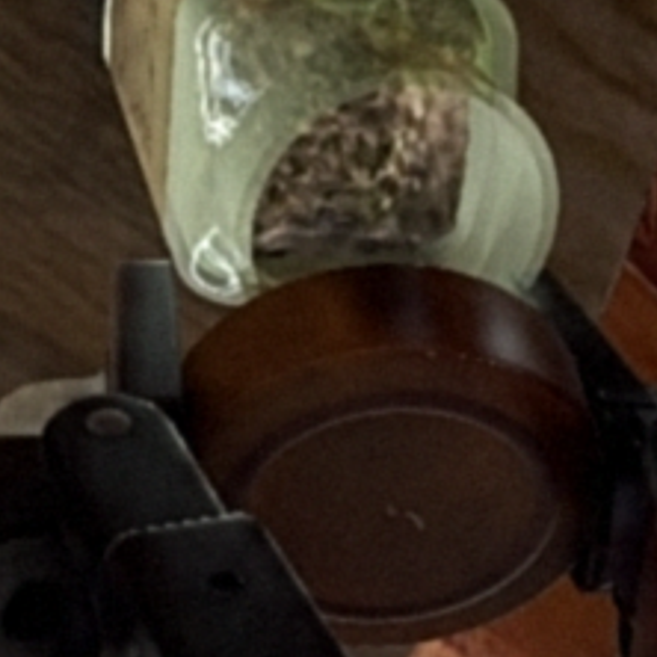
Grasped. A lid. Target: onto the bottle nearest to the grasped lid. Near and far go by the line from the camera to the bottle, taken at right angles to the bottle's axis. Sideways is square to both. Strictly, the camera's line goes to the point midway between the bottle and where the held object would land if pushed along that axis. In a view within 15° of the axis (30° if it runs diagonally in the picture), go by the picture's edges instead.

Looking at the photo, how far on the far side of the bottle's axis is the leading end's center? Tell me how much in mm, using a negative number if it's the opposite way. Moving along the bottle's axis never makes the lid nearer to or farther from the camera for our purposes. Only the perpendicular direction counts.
10.5
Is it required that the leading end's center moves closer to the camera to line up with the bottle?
yes
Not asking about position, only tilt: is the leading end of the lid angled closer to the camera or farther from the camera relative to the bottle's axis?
closer
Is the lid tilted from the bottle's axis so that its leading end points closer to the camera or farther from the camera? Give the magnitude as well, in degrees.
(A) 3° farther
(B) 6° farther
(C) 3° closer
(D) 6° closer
D
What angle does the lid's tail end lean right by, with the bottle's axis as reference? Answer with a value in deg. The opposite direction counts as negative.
-12
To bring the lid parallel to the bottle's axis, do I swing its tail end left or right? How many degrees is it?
right, 12°
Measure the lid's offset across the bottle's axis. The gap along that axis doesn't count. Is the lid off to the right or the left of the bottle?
It's off to the left.
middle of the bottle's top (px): [399, 227]
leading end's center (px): [371, 422]
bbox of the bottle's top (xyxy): [236, 70, 559, 373]
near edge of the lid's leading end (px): [278, 283]
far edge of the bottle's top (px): [466, 348]
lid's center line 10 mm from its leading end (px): [386, 497]
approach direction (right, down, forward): [-0.18, -0.34, 0.92]
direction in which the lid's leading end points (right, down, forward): [-0.04, -0.53, 0.85]
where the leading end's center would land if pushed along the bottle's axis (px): [336, 352]
